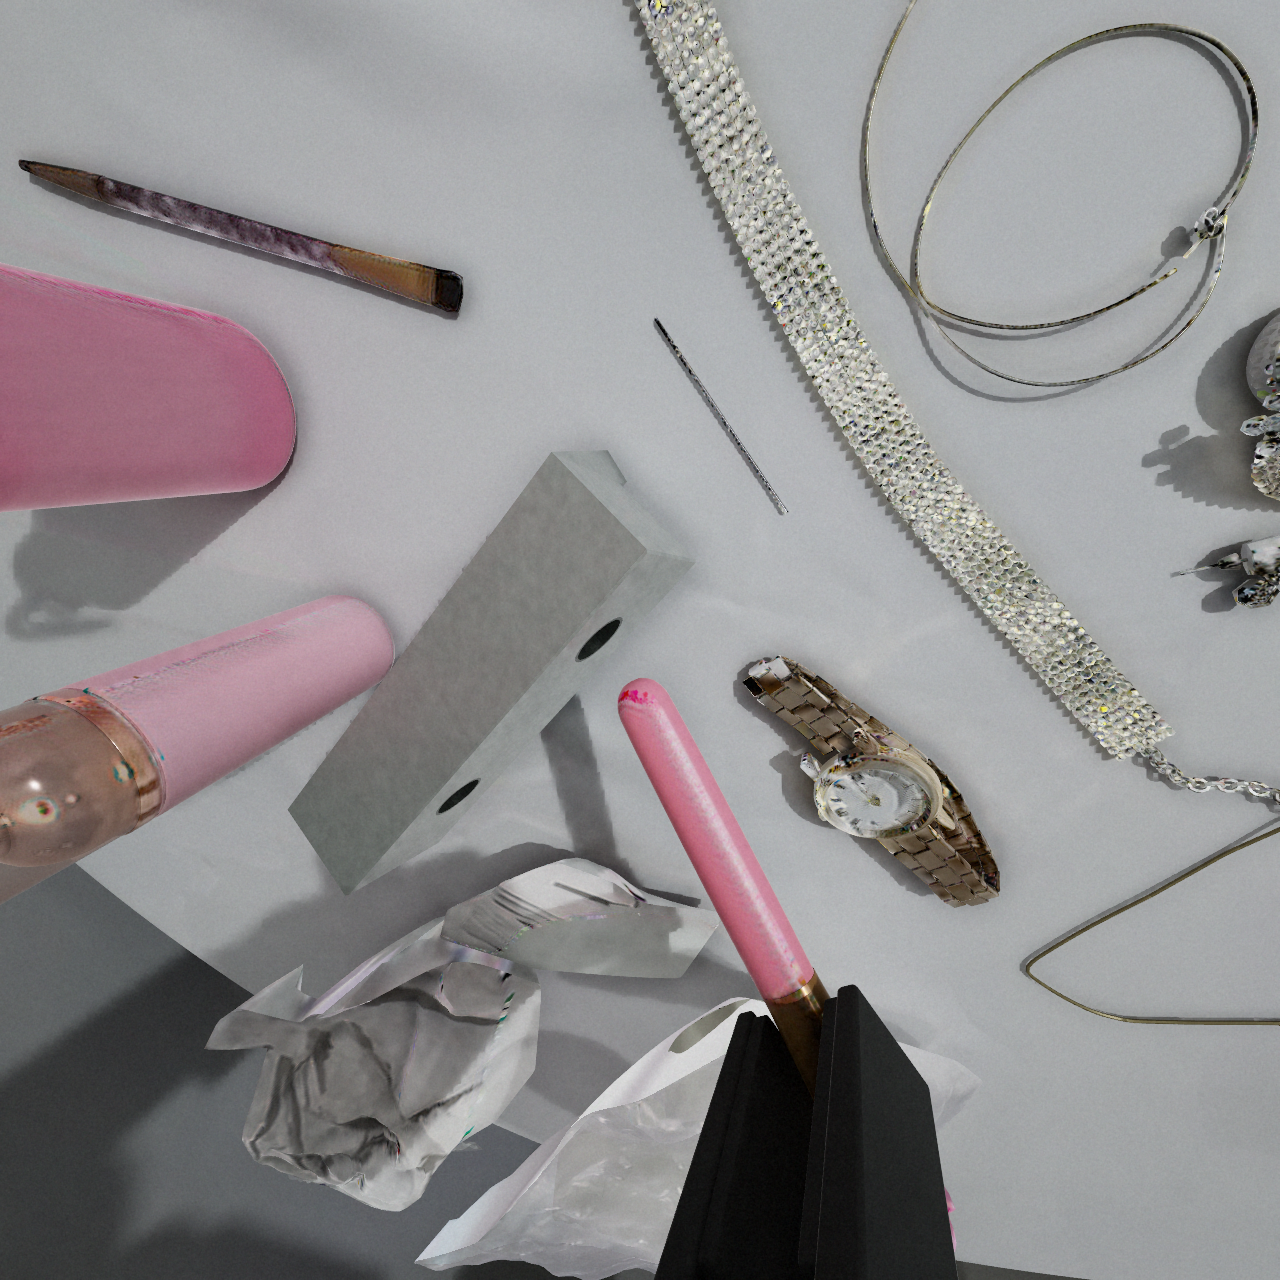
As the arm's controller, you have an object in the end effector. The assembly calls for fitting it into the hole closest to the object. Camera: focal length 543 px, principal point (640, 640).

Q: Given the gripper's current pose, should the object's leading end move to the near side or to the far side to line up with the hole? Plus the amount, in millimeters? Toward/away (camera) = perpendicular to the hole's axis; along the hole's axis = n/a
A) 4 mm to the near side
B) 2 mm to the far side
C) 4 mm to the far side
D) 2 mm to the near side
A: B
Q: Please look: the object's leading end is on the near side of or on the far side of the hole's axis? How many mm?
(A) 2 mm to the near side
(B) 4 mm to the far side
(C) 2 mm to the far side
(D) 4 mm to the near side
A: A
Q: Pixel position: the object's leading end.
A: (630, 681)
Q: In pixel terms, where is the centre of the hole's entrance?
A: (599, 640)
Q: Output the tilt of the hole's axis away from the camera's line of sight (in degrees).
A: 75°
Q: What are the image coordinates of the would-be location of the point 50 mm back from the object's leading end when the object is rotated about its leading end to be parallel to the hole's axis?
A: (784, 852)
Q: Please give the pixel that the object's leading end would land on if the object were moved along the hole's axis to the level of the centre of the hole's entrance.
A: (594, 641)
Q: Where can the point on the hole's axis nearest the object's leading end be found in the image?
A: (634, 679)
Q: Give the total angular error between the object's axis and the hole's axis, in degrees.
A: 14°
